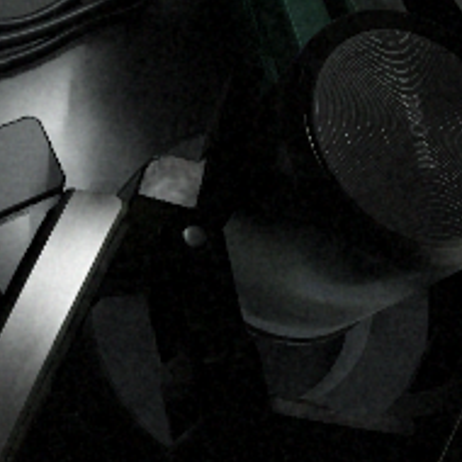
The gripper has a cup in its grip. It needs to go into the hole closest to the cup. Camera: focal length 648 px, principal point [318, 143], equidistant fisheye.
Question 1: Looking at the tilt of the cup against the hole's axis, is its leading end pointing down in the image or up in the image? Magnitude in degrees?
down, 2°
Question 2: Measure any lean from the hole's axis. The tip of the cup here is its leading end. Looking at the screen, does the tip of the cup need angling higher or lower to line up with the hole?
Higher
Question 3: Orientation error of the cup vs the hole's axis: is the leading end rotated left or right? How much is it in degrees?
0°
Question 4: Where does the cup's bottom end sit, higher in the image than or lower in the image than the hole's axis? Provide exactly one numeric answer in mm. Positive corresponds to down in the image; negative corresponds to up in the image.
-15.4
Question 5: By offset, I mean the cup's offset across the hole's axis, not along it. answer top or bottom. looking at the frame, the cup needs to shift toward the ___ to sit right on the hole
bottom
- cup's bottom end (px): [292, 233]
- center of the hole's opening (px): [272, 295]
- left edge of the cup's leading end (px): [182, 218]
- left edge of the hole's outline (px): [160, 283]
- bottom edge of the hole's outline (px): [270, 408]
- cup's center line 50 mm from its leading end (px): [375, 165]
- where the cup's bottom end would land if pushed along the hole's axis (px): [276, 245]
